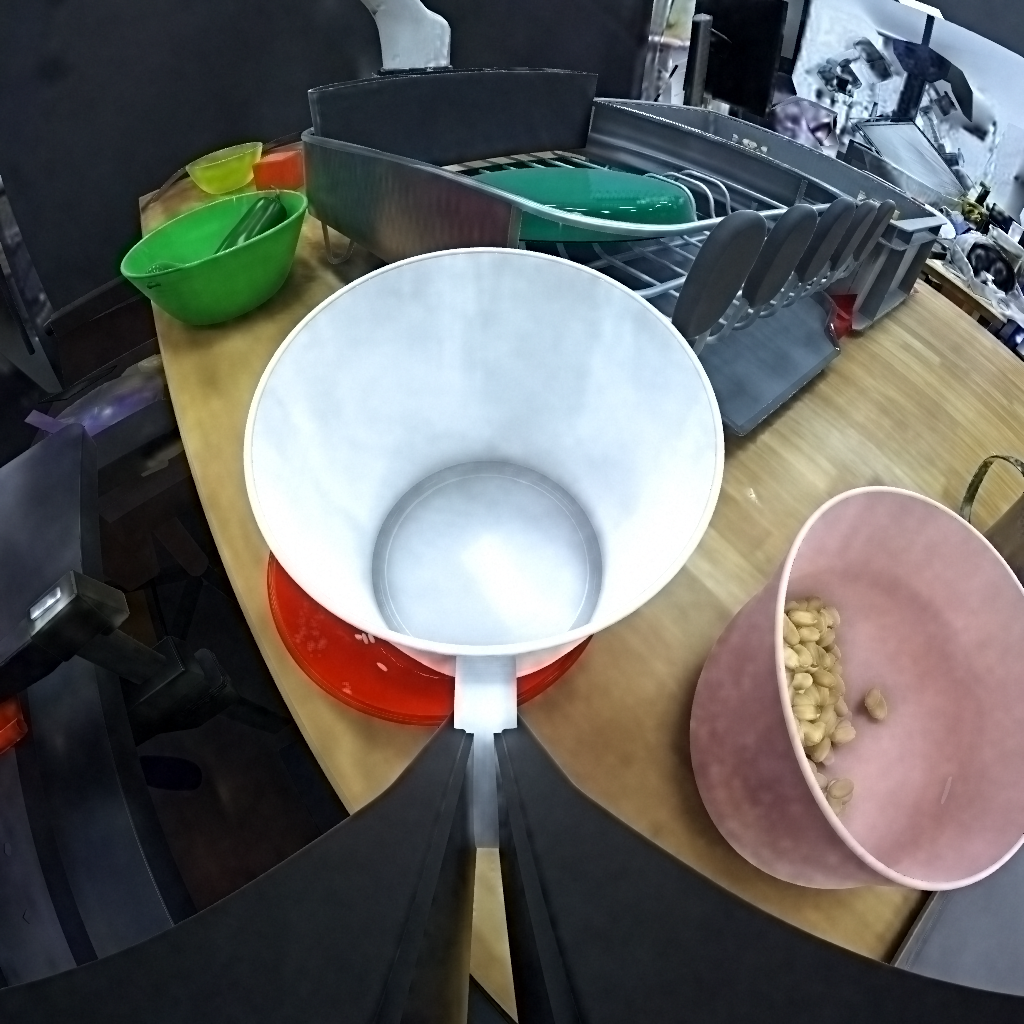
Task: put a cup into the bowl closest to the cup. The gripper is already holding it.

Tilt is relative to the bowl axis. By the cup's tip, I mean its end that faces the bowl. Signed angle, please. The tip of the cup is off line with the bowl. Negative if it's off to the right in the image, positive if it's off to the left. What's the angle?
-2°

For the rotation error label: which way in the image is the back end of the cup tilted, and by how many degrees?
Left, 2°

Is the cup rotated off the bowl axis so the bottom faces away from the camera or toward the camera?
Away

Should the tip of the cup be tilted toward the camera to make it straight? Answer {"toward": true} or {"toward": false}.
{"toward": true}

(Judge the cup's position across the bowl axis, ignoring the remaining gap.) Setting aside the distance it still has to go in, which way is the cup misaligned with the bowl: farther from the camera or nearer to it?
Nearer

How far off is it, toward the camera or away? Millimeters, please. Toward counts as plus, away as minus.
+11 mm
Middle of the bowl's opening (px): (434, 553)
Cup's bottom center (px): (486, 565)
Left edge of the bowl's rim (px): (277, 565)
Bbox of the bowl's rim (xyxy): [276, 436, 599, 714]
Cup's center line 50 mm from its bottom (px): (484, 488)
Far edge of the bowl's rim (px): (429, 435)
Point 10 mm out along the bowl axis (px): (431, 536)
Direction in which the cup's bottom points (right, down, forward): [-0.04, 0.40, 0.91]
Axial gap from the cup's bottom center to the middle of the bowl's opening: 9 mm
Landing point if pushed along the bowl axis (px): (486, 580)
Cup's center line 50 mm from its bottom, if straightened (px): (487, 445)
